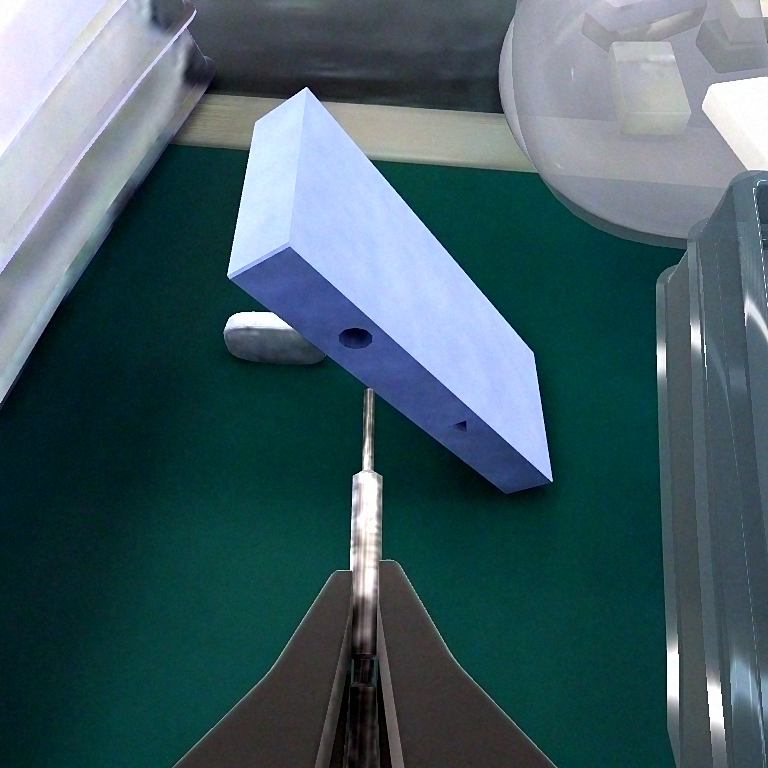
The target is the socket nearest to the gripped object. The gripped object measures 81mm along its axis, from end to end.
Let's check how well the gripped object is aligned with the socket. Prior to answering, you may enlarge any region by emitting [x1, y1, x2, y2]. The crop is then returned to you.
[210, 230, 560, 580]
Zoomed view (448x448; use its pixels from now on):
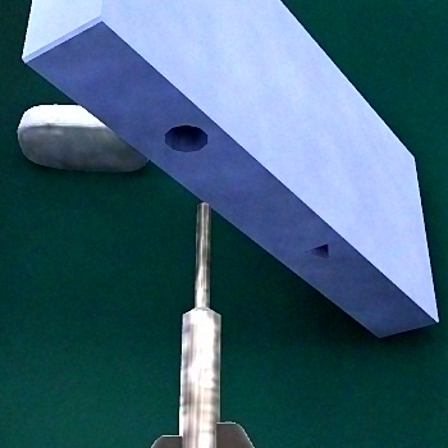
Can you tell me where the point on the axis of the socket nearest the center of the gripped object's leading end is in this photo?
(183, 216)
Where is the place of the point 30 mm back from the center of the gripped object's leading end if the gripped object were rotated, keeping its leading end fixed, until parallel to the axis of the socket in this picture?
(200, 383)
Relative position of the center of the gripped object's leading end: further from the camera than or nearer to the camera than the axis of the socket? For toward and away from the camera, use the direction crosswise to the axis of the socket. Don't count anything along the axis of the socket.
nearer
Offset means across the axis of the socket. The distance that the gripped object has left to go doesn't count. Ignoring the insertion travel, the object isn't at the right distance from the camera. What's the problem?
It's too close to the camera.
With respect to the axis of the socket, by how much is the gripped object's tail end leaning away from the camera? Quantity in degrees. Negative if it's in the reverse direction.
+6
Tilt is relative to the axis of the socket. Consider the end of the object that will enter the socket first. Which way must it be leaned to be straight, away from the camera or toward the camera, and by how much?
Away from the camera, 6°
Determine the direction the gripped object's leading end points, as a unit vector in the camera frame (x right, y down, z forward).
[0.01, -0.88, 0.47]
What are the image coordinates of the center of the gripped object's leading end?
(204, 204)
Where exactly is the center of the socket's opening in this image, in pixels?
(186, 139)
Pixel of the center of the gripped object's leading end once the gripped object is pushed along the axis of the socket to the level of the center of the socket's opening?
(205, 125)
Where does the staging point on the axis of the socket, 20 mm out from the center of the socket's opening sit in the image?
(182, 237)
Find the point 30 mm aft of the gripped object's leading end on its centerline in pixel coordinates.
(200, 389)
